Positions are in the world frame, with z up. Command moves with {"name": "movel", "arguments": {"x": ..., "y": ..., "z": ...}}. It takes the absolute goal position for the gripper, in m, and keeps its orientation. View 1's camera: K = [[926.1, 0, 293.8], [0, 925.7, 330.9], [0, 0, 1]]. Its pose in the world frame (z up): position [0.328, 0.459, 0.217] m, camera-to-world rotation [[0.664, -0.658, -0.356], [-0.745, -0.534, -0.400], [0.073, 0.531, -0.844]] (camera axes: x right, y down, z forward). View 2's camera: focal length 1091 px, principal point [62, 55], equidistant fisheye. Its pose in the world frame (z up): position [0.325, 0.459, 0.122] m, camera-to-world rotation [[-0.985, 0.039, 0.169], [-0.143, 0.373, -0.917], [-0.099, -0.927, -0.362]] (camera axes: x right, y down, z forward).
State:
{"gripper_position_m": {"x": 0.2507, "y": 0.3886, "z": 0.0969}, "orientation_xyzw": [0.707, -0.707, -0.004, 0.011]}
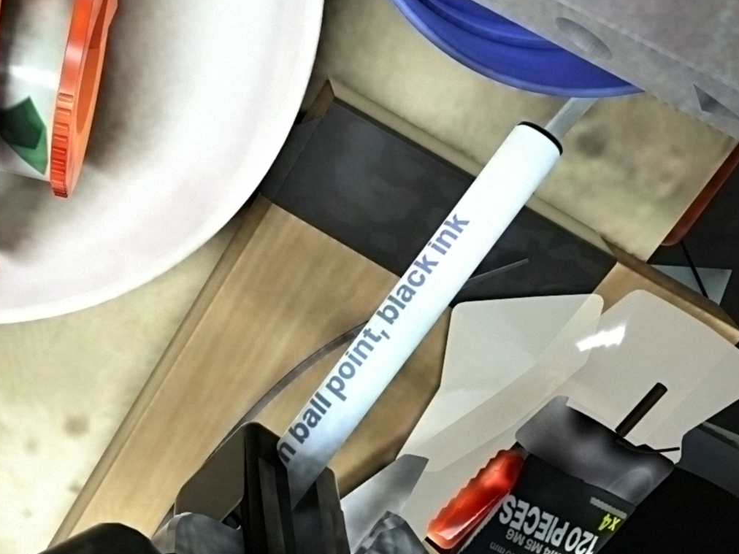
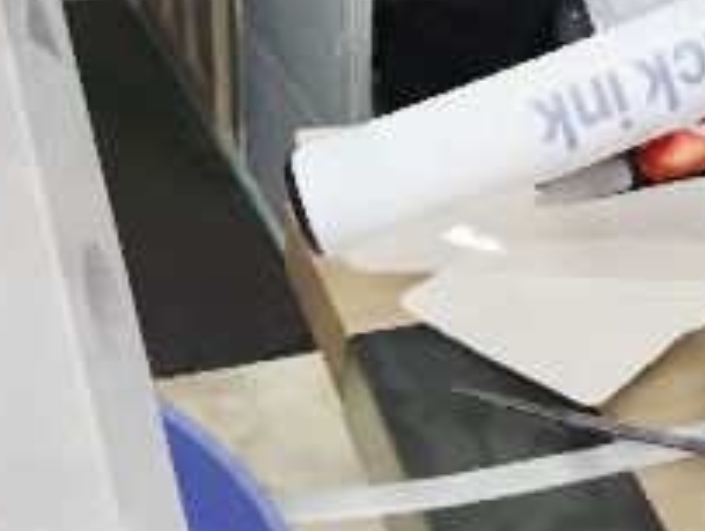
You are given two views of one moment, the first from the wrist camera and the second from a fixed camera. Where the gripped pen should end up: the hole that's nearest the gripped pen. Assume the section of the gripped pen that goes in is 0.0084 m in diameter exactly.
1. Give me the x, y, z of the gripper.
{"x": 0.2507, "y": 0.3886, "z": 0.0969}
